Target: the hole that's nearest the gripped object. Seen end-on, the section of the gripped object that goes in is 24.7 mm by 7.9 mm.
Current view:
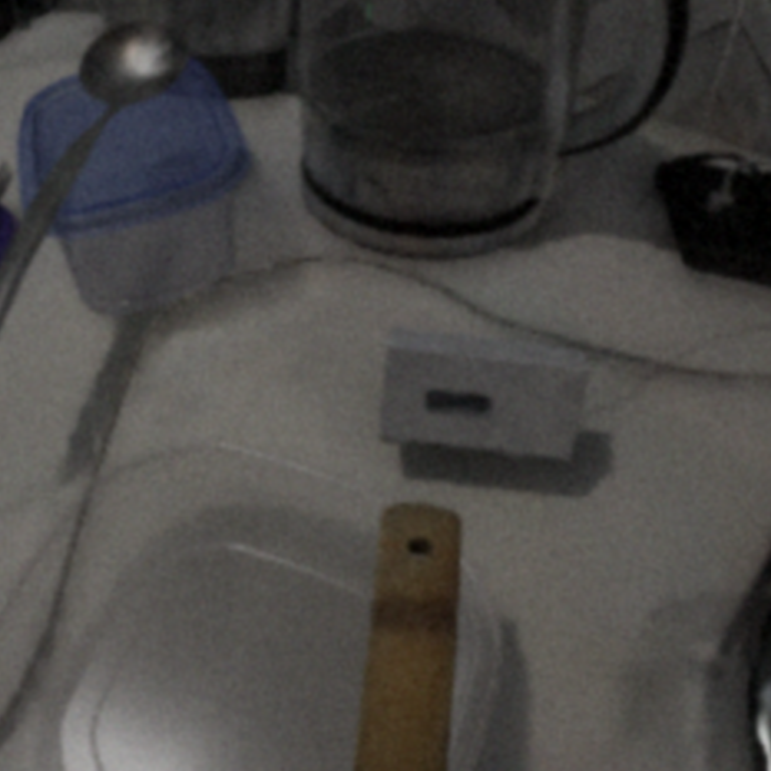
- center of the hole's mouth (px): (458, 404)
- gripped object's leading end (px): (421, 509)
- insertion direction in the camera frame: [0.10, -0.46, 0.88]

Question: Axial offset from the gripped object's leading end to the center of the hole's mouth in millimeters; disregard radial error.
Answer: Can't tell exactly from this far: probably 57 to 88 mm. A closer look would settle it.
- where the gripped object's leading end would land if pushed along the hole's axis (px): (429, 407)

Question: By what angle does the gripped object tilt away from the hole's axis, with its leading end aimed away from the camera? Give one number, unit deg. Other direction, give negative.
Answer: -12

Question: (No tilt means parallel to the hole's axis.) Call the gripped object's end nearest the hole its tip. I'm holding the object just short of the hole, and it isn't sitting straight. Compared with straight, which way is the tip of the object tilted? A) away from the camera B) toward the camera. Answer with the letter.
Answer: B

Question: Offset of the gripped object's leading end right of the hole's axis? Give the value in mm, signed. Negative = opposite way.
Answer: -12

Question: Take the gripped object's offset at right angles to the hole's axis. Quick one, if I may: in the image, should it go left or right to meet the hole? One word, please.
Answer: right
